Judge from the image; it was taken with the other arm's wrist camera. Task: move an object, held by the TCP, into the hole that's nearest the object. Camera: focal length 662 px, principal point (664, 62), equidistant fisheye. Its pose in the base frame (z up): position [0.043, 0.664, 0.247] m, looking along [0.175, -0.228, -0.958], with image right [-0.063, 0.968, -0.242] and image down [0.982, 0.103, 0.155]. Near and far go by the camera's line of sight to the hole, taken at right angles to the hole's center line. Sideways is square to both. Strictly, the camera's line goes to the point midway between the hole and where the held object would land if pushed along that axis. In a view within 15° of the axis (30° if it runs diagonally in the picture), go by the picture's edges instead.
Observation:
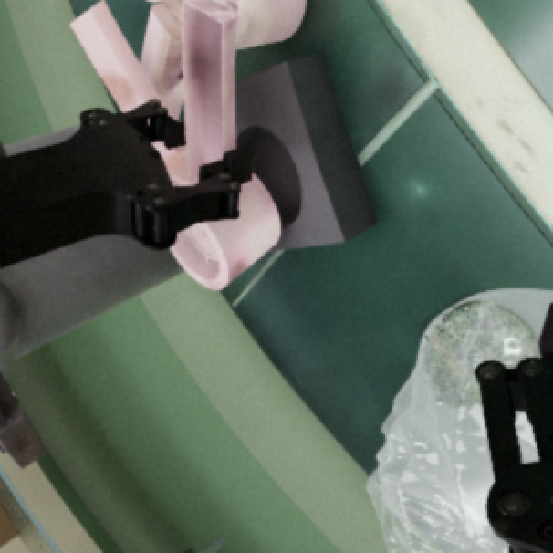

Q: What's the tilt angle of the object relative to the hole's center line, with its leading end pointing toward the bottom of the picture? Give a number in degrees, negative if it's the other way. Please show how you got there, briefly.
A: Leading end at (245, 205)
30 mm back along its center line: (212, 229)
If it were straight, that would be at (209, 221)
The difference has a component of 8.4 px toward the bottom of the picture
At about 1.75 px/mm, that's 8.4 / 1.75 = 4.8 mm
Its back end leans asin(4.8 / 30) = 9° that way, so its leading end points toward the top of the picture
So: -9

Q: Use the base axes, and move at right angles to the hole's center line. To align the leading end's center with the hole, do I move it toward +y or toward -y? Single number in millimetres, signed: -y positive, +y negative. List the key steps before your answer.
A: Move toward the bottom of the picture ≈ -10.1 mm, along [0.90, 0.44, 0.00]
Move further from the camera ≈ -19.9 mm, along [0.44, -0.90, 0.00]
y: -10.1 × 0.44 + -19.9 × -0.9 = 13.5 mm
So: -13.5

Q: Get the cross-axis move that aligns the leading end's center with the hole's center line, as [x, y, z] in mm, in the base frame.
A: [-17.8, 13.4, 0.0]

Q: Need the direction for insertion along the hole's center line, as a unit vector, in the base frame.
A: [0.00, 0.00, -1.00]

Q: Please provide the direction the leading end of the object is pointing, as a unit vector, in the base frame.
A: [-0.16, -0.04, -0.99]

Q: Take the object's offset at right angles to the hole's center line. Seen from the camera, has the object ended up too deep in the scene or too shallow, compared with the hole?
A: Too deep

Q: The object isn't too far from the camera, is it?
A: Yes, it is.

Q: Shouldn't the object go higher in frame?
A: Yes

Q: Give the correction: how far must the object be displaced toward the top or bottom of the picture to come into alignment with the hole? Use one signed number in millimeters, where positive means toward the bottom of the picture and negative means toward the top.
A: -10.1 mm

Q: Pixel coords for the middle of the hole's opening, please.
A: (265, 178)

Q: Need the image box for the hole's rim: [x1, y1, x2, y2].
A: [232, 126, 301, 228]

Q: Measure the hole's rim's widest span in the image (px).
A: 107 px

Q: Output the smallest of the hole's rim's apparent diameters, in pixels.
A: 62 px

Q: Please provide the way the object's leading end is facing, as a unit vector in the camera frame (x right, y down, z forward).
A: [0.21, -0.31, 0.93]

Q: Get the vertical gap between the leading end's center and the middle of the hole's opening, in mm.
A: 8.3 mm

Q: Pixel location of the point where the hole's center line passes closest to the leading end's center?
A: (255, 182)

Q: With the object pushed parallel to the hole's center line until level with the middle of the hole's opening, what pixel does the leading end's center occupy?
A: (254, 200)
